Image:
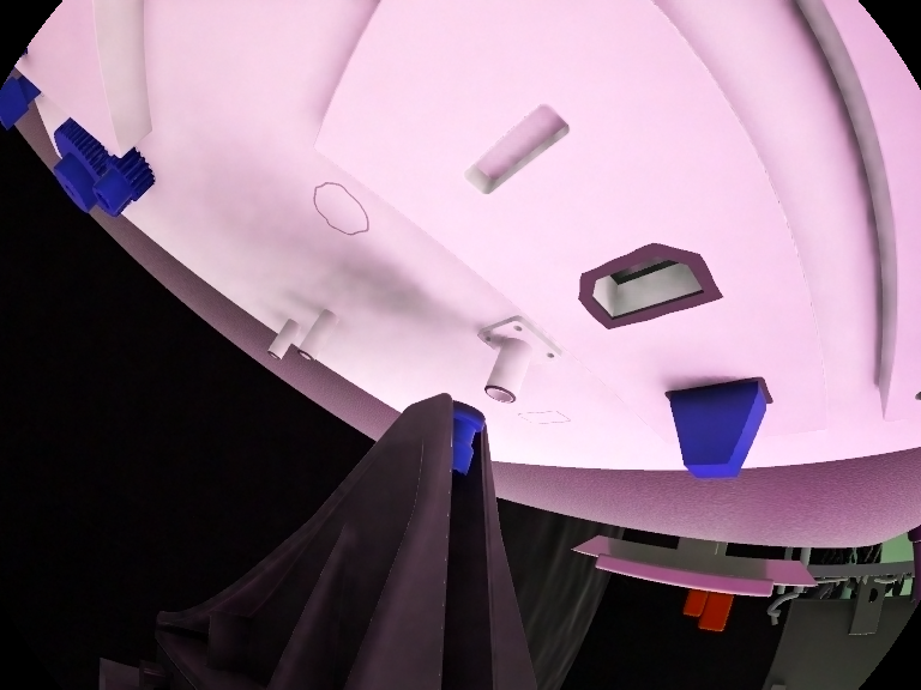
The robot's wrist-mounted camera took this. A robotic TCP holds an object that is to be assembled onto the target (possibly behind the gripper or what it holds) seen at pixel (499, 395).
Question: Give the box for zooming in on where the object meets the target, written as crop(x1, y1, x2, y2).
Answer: crop(390, 310, 540, 460)
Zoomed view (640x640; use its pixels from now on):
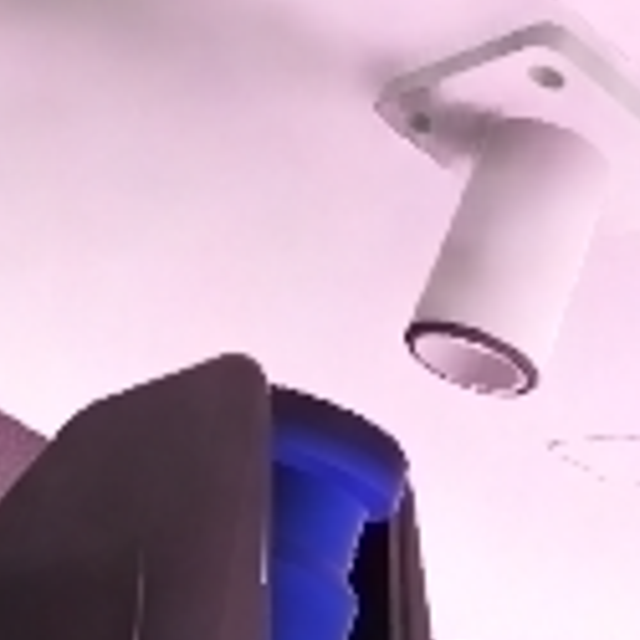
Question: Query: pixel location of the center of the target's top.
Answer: [469, 365]
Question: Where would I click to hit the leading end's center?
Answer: [295, 426]
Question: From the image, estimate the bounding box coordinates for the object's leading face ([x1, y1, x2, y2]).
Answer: [180, 373, 412, 474]
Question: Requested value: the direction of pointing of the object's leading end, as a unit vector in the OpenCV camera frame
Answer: [0.29, -0.84, 0.46]
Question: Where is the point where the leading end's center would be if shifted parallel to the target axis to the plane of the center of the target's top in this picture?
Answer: [344, 313]
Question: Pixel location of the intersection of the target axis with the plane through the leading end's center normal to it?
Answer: [423, 480]
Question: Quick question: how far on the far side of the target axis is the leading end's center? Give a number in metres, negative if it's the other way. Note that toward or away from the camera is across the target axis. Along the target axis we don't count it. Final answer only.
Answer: -0.0003
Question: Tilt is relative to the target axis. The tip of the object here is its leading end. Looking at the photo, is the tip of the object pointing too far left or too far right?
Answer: It's pointing too far left.
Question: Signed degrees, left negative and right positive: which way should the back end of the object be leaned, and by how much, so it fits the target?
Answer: -5°
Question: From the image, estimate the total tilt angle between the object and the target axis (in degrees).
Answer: 5°
